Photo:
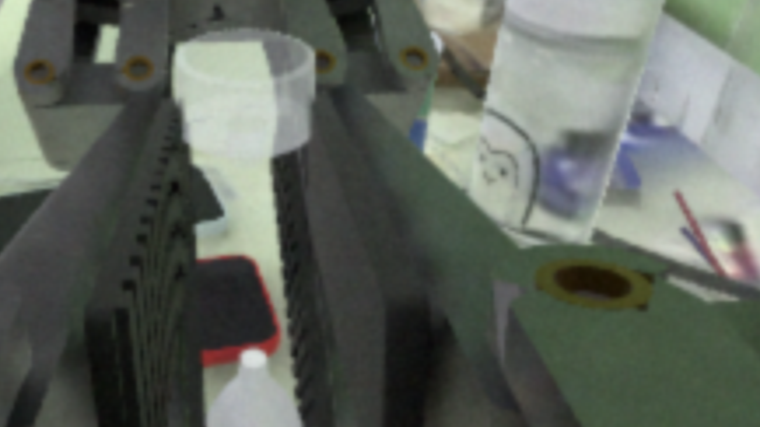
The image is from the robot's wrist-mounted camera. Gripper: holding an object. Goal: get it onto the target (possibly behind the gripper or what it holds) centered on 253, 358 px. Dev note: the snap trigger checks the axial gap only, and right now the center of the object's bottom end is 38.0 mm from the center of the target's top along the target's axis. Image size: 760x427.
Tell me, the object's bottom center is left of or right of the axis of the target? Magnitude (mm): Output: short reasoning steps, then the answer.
Bottom at (246, 159), target at (253, 358)
Gap along the axis ≈ 38.0 mm
Pushed straight on, it lands at (246, 342)
Its miss has a component of 7.8 px left
Scale that way ≈ 5.68 px/mm
Offset = 7.8 / 5.68 = 1.4 mm
Answer: left, 1.4 mm
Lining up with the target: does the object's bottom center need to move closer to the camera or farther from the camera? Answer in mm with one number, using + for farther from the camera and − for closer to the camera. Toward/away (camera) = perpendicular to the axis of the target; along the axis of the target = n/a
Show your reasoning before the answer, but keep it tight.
Bottom at (246, 159), target at (253, 358)
Gap along the axis ≈ 38.0 mm
Pushed straight on, it lands at (246, 342)
Its miss has a component of 15.3 px farther from the camera
Scale that way ≈ 4.08 px/mm
Offset = 15.3 / 4.08 = 3.8 mm
Answer: -3.8
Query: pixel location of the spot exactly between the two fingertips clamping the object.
(247, 165)
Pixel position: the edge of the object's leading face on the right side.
(264, 159)
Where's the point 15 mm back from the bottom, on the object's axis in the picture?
(245, 66)
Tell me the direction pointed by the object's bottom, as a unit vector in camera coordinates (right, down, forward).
[0.00, 0.82, 0.57]
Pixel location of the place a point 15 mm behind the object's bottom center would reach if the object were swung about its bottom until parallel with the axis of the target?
(246, 66)
